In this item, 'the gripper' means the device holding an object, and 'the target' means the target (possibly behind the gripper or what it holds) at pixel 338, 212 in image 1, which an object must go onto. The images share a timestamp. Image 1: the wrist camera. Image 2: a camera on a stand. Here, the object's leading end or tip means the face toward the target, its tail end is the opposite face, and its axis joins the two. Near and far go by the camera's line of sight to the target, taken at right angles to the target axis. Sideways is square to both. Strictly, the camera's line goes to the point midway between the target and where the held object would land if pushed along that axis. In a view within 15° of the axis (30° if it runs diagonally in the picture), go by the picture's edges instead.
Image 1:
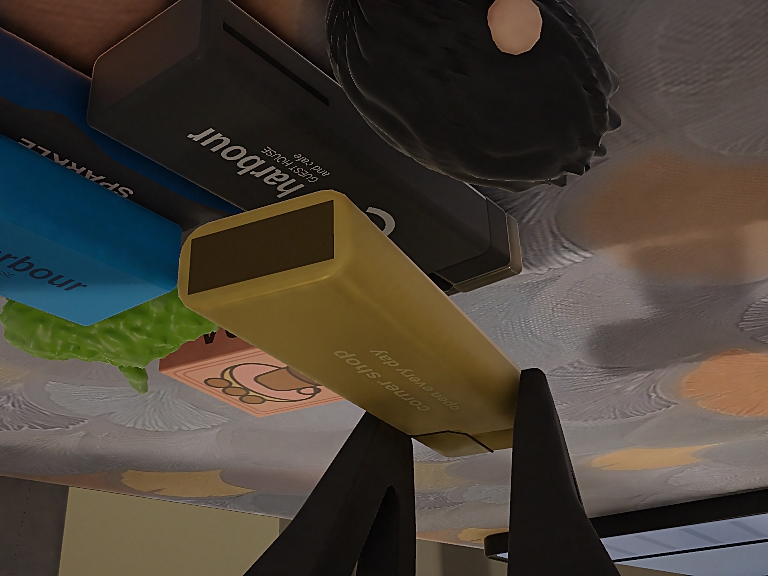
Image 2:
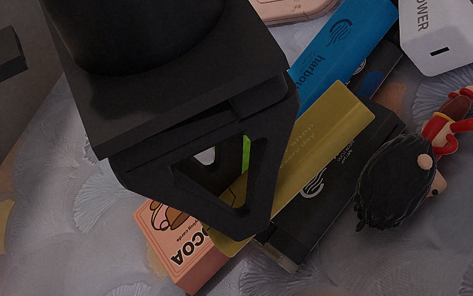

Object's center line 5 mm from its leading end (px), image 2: (286, 169)
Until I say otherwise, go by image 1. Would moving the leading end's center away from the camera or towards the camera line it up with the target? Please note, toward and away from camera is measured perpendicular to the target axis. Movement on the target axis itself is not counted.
Towards
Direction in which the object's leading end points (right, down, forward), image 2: [0.59, 0.49, 0.65]
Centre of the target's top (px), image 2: (319, 175)
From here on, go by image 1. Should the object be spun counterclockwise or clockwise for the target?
Counterclockwise
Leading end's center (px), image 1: (401, 320)
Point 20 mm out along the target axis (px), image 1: (340, 327)
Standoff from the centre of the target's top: 17.8 mm
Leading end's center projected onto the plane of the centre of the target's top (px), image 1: (396, 220)
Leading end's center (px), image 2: (292, 175)
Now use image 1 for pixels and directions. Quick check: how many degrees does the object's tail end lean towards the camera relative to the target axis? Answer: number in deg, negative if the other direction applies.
-1
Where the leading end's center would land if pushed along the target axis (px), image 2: (315, 196)
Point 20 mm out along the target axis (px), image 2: (294, 152)
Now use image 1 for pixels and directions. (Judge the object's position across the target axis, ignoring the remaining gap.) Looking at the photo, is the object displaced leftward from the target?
No
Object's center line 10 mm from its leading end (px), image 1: (404, 382)
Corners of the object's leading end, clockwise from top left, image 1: (184, 224), (340, 179), (542, 382), (436, 401)
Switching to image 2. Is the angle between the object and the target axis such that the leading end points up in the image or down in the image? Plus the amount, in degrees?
Up, 1°
